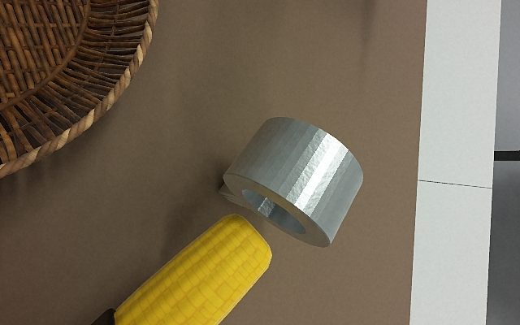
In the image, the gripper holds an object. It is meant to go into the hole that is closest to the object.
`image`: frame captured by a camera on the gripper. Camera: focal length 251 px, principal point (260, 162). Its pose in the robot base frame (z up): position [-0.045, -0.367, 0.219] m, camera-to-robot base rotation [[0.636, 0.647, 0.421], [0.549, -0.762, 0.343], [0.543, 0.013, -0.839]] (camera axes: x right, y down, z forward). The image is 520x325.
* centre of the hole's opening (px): (272, 212)
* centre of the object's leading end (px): (256, 231)
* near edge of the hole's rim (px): (277, 204)
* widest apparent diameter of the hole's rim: 76 px
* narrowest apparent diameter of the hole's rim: 16 px
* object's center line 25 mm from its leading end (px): (228, 257)
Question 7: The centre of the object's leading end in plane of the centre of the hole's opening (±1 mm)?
no
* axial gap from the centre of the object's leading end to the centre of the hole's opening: 16.4 mm
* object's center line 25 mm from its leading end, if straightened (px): (235, 263)
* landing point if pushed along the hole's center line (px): (268, 211)
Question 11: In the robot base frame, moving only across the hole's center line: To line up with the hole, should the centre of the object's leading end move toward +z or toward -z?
+z
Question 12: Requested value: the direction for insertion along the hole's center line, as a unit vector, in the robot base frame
[0.00, 1.00, 0.00]
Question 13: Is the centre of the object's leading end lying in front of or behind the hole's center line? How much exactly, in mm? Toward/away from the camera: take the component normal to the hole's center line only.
Unclear from this view: somewhere between 2.0 mm behind and 16.0 mm behind. A closer look or another angle would help.
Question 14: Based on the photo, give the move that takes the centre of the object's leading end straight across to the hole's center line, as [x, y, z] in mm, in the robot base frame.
[-0.6, 0.0, 5.1]
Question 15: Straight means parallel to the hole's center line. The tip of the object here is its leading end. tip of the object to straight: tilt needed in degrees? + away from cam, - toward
+3°
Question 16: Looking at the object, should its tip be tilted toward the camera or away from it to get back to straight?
away
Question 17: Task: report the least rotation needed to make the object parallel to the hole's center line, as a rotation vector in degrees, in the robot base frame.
[-10, 0, 9]
